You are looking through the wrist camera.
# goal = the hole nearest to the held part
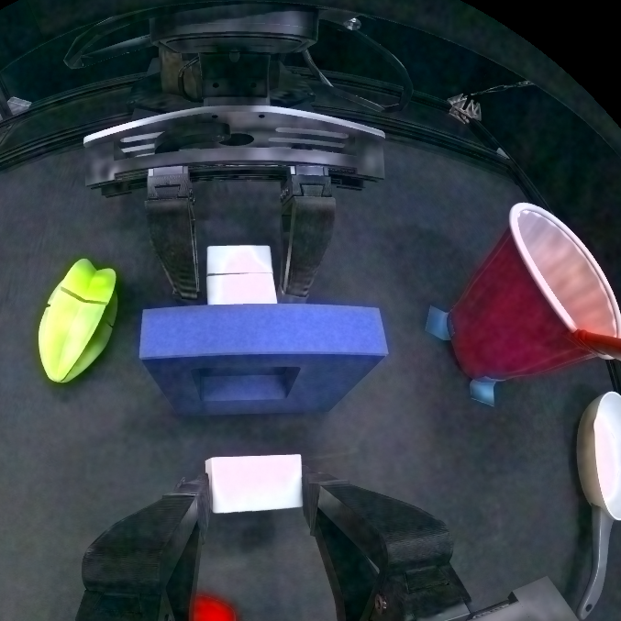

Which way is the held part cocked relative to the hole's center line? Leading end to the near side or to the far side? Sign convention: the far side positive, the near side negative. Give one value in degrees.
-5.0

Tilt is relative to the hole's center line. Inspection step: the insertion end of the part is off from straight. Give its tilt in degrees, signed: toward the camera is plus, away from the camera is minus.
5.0°

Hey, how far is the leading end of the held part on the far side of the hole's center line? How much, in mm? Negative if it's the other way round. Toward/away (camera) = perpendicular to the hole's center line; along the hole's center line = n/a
8.6

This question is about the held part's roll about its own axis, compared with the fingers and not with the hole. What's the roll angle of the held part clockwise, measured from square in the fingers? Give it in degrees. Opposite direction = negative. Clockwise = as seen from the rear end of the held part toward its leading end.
8.5

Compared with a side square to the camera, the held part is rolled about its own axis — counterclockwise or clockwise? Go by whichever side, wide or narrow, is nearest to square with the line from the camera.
Clockwise

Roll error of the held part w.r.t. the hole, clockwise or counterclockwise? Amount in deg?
Clockwise, 8.4°
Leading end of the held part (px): (249, 457)
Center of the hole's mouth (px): (244, 385)
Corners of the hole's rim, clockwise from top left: (189, 368), (302, 365), (286, 398), (200, 401)
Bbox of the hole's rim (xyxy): [189, 365, 302, 401]
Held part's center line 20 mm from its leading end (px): (251, 502)
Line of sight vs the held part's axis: 88.1°
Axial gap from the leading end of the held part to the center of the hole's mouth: 30.5 mm
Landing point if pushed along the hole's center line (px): (246, 391)
